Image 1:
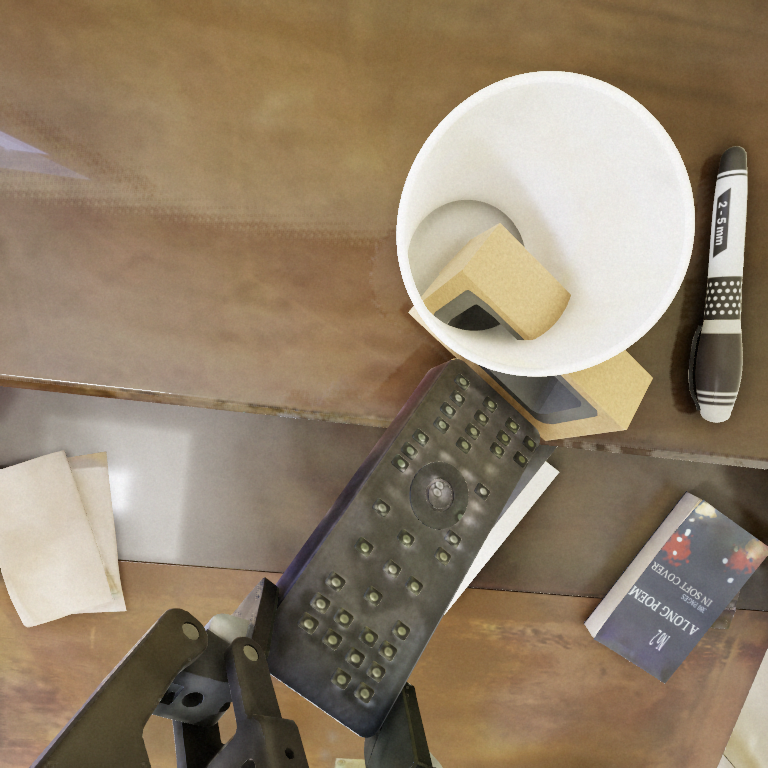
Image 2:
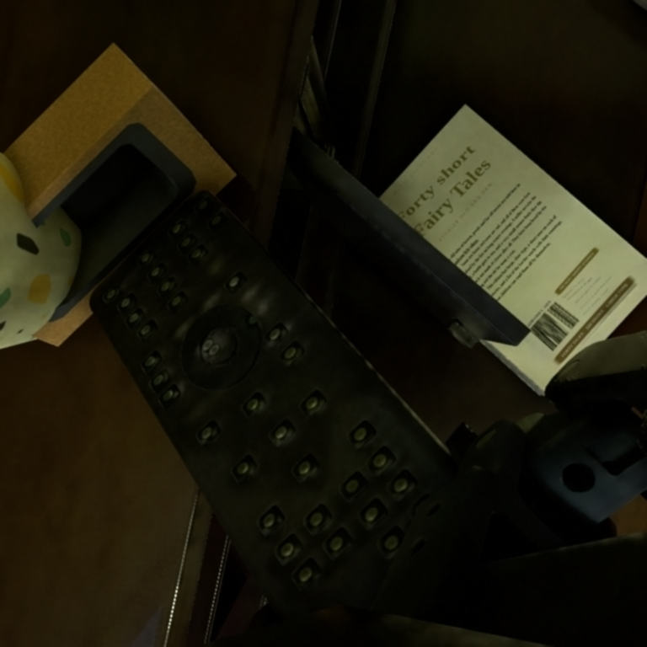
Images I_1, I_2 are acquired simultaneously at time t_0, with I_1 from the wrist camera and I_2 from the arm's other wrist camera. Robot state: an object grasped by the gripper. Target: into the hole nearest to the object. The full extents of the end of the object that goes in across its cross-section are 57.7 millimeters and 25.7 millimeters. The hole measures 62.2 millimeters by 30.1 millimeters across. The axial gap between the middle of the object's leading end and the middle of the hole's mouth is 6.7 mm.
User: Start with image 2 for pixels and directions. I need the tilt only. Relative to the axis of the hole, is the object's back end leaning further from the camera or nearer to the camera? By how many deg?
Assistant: 0°
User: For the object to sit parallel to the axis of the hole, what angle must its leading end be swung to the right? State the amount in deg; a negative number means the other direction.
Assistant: +1
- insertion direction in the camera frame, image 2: [-0.56, -0.66, 0.50]
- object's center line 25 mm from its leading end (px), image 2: (195, 299)
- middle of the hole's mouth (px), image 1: (510, 363)
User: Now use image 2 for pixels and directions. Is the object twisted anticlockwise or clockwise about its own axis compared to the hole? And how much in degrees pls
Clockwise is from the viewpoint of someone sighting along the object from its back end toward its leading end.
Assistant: 1° clockwise
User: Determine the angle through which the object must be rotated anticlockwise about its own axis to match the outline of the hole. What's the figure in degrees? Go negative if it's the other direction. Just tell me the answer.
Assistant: +1
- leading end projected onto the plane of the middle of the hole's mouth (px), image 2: (154, 244)
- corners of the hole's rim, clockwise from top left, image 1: (441, 325), (478, 302), (585, 405), (537, 415)
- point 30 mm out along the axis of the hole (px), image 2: (126, 288)
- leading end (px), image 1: (487, 398)
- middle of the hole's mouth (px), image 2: (90, 231)
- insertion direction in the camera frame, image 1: [0.57, -0.73, 0.38]
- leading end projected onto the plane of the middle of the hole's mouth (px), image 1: (494, 388)
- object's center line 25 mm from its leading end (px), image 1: (460, 440)
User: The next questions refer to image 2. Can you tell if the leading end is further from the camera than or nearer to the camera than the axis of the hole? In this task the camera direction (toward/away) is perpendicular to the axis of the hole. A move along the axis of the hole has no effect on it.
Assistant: further
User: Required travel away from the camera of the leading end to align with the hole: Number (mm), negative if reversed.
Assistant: -20
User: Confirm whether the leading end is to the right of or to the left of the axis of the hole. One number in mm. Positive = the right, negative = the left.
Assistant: +16
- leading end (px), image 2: (162, 255)
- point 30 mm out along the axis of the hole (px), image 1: (475, 416)
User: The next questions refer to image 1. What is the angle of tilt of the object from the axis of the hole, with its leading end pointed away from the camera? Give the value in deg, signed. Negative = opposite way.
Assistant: -1
